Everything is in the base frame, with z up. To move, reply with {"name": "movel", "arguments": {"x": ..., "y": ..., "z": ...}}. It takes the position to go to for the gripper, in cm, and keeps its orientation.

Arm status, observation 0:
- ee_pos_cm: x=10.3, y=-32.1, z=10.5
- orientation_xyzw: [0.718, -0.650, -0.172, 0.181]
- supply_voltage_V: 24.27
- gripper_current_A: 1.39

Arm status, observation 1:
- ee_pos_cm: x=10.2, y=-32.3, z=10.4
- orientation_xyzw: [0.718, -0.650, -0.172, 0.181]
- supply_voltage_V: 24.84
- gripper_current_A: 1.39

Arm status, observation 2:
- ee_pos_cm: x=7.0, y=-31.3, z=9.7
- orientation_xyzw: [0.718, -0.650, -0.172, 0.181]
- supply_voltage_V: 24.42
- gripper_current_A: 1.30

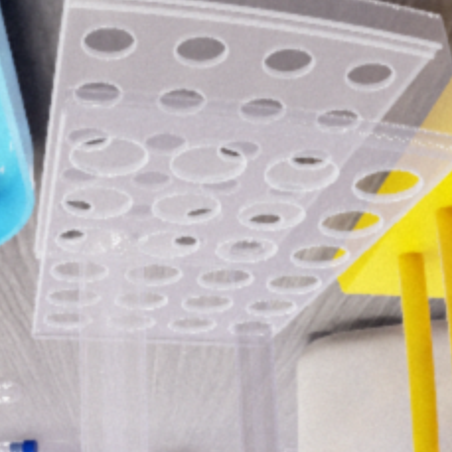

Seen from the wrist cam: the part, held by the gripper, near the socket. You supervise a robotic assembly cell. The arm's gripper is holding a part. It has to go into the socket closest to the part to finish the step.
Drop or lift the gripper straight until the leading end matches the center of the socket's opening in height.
{"name": "movel", "arguments": {"x": 7.0, "y": -31.3, "z": 8.3}}

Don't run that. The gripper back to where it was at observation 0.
{"name": "movel", "arguments": {"x": 10.3, "y": -32.1, "z": 10.5}}
